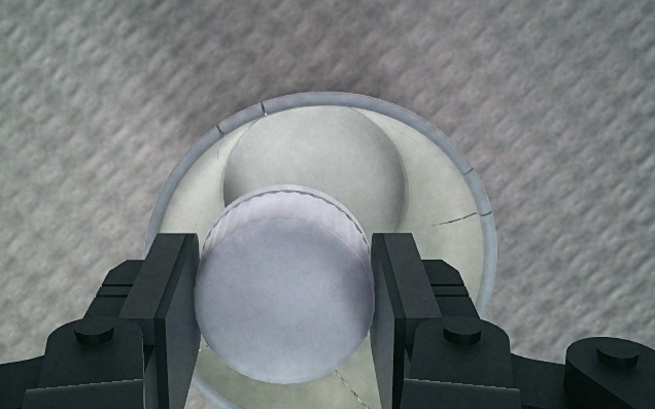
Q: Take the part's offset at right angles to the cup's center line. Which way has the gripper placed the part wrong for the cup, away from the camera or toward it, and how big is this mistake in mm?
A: Toward the camera, 5.7 mm.
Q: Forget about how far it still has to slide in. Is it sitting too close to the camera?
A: Yes
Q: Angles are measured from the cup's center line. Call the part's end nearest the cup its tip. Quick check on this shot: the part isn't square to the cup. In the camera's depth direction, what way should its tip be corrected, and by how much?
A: Away from the camera, 5°
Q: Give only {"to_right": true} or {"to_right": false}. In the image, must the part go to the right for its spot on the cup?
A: {"to_right": true}
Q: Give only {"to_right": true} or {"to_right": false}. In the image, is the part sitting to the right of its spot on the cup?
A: {"to_right": false}
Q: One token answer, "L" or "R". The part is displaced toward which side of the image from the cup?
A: L
